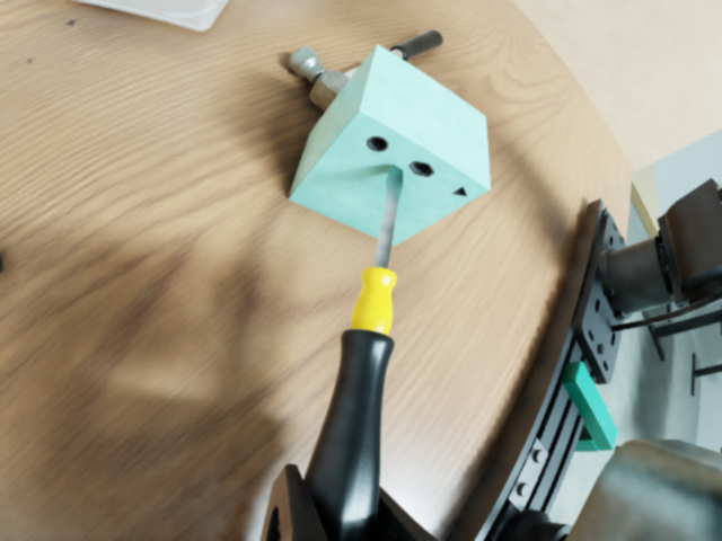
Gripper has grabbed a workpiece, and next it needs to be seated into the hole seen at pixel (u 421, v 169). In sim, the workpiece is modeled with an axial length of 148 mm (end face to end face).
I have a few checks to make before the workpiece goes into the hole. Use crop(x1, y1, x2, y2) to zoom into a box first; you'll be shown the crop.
crop(340, 140, 460, 260)
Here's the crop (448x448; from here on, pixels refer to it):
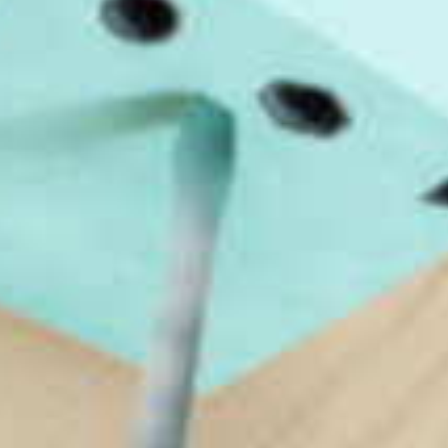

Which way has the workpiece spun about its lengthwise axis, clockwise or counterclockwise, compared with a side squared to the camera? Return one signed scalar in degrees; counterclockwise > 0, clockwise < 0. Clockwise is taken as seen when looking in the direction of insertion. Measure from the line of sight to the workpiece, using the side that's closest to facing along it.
-34

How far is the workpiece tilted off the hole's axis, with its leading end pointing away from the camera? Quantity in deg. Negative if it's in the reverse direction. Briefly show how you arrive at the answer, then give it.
If it were straight, the workpiece would be seen about 49° from end-on
It's seen about 53° from end-on
Its tail end leans 53 - 49 = 4° away from the camera, so its leading end points towards the camera
So: -4

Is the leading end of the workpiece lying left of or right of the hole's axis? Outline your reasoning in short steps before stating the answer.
Leading end at (214, 103), hole at (305, 109)
Gap along the axis ≈ 1.2 mm
Pushed straight in, it lands at (215, 95)
Its miss has a component of 90.8 px left
Scale that way ≈ 9.18 px/mm
Offset = 90.8 / 9.18 = 9.9 mm
So: left

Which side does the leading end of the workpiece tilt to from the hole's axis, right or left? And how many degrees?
right, 1°

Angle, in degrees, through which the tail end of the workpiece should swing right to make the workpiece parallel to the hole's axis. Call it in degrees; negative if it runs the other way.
1

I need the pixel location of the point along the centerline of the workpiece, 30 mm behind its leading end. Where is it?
(172, 344)

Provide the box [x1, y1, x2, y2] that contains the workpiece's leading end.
[191, 89, 236, 117]

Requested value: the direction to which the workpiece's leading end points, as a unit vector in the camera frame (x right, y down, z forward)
[0.18, -0.92, 0.35]

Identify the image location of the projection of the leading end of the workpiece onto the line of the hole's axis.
(304, 117)
